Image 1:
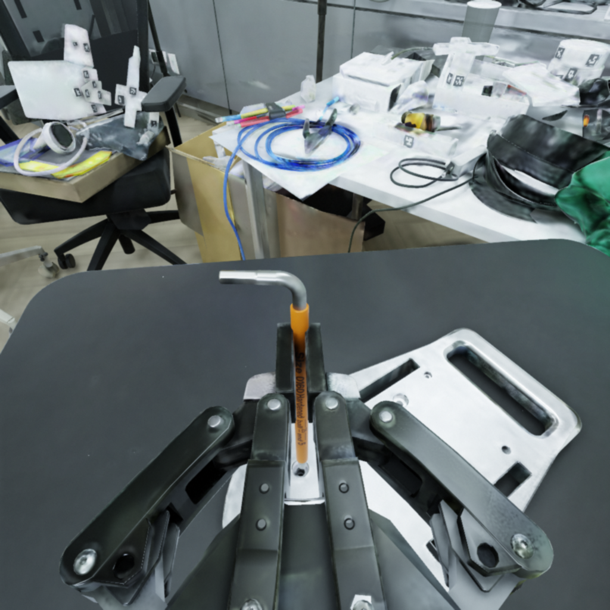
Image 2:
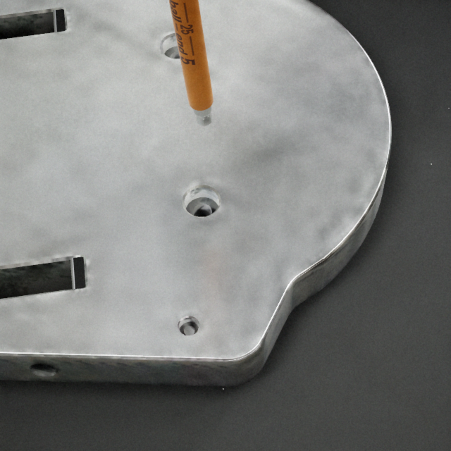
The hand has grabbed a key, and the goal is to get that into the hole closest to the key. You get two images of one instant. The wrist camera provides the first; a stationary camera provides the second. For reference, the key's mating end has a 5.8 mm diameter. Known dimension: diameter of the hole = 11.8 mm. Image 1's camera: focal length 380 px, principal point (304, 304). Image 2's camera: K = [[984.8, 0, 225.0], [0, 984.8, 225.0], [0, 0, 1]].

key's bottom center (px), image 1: (302, 466)
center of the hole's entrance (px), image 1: (300, 468)
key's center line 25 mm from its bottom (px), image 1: (301, 447)
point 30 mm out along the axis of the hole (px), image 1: (299, 452)
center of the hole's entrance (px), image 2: (201, 201)
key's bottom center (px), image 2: (204, 121)
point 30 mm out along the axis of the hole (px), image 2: (196, 147)
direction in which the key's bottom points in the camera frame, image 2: [0.08, 0.46, 0.89]
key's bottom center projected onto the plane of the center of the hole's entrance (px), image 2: (208, 177)
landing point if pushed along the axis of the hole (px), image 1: (302, 482)
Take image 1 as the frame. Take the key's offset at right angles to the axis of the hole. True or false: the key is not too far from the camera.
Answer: True
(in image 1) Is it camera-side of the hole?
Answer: Yes.
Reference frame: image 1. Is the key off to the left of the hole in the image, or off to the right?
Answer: It's off to the right.
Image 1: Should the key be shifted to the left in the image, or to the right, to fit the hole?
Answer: It should be shifted to the left.
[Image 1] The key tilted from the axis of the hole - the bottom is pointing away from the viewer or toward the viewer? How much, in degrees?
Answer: 5° toward
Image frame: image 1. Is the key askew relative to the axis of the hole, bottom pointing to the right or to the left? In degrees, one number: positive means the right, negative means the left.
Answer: -1
